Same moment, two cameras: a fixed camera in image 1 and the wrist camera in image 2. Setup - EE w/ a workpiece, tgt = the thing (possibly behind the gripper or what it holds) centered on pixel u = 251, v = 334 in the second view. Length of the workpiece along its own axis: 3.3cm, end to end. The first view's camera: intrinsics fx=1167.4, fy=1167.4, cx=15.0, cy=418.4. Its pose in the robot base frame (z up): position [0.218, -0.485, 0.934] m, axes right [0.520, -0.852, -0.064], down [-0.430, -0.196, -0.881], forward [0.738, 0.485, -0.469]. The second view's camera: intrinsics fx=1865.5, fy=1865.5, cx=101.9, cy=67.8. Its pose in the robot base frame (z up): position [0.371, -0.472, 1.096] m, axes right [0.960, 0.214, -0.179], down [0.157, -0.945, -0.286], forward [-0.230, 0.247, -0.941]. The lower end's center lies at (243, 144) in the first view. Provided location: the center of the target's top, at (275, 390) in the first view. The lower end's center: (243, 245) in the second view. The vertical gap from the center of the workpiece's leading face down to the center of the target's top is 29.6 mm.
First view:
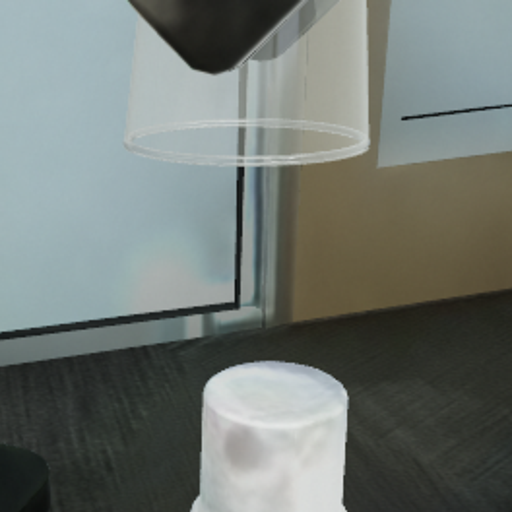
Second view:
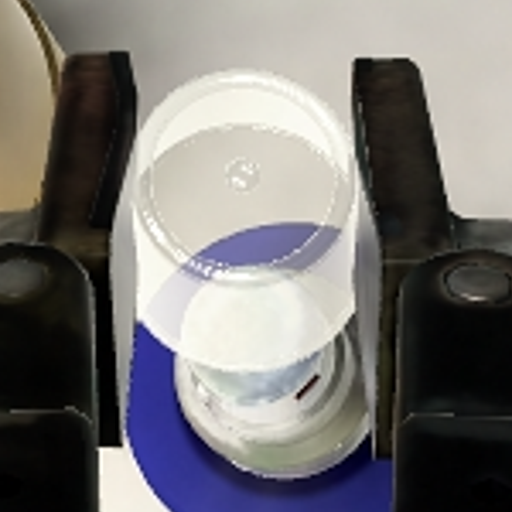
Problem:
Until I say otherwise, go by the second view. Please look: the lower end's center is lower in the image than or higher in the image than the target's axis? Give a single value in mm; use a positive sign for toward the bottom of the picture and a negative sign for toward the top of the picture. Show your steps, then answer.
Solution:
Lower end at (243, 245), target at (251, 334)
Gap along the axis ≈ 29.6 mm
Pushed straight on, it lands at (269, 292)
Its miss has a component of 40.9 px toward the top of the picture
Scale that way ≈ 8.11 px/mm
Offset = 40.9 / 8.11 = 5.0 mm
Final answer: -5.0

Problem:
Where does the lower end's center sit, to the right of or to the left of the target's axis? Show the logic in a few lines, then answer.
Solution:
Lower end at (243, 245), target at (251, 334)
Gap along the axis ≈ 29.6 mm
Pushed straight on, it lands at (269, 292)
Its miss has a component of 18.8 px to the right
Scale that way ≈ 8.14 px/mm
Offset = 18.8 / 8.14 = 2.3 mm
Final answer: right

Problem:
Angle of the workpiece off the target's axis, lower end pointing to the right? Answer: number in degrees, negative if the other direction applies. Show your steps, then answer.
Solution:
Lower end at (243, 245)
30 mm back along its center line: (242, 182)
If it were straight, that would be at (209, 182)
The difference has a component of 33.5 px to the right
At about 10.73 px/mm, that's 33.5 / 10.73 = 3.1 mm
Its upper end leans asin(3.1 / 30) = 6° that way, so its lower end points to the left
Final answer: -6

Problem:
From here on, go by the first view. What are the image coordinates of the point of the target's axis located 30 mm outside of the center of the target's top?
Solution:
(286, 147)

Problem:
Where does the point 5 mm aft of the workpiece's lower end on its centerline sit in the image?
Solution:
(246, 99)

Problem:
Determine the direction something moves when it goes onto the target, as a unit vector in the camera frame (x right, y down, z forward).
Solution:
[0.06, 0.88, 0.47]

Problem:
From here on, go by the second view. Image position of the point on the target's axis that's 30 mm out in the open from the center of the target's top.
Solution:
(222, 291)

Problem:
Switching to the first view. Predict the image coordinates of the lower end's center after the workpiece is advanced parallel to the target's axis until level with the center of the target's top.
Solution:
(237, 378)

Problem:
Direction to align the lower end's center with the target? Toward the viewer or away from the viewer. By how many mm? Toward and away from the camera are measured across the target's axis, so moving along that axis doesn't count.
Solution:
toward, 3.0 mm

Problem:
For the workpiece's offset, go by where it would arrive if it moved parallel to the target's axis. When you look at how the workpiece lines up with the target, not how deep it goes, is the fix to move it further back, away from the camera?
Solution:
No
